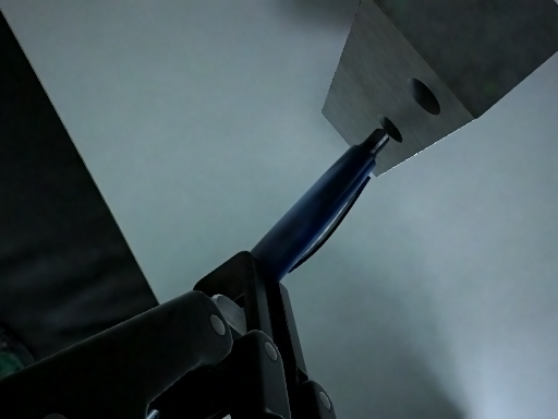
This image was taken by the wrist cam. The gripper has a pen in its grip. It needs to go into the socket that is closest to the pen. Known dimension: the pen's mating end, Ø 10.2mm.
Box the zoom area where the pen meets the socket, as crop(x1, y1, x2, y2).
crop(260, 40, 440, 220)
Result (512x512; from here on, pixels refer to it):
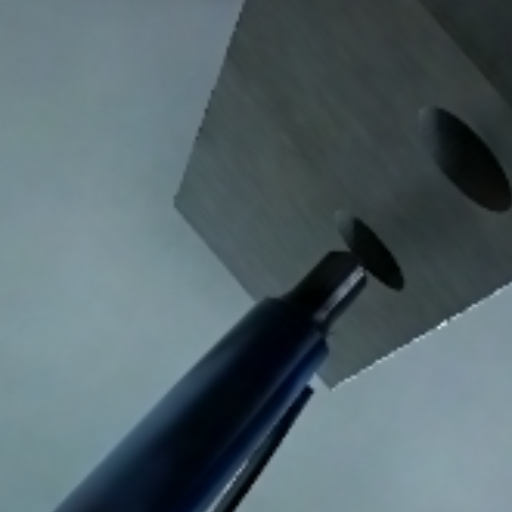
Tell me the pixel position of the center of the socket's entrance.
(369, 250)
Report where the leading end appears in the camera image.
(355, 260)
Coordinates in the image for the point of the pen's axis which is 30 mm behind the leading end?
(185, 450)
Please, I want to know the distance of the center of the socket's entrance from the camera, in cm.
18.1 cm
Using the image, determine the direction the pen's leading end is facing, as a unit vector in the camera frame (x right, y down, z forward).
[0.66, -0.73, 0.18]
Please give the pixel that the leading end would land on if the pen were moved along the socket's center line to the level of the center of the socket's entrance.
(375, 243)
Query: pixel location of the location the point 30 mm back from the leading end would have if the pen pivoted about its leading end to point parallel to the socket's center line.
(154, 428)
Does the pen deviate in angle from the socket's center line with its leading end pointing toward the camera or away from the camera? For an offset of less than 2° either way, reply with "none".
away
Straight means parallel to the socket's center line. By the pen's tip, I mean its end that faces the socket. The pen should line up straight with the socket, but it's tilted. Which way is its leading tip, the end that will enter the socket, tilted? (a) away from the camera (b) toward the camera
a
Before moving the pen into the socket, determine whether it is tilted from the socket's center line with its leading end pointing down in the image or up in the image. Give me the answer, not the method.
up
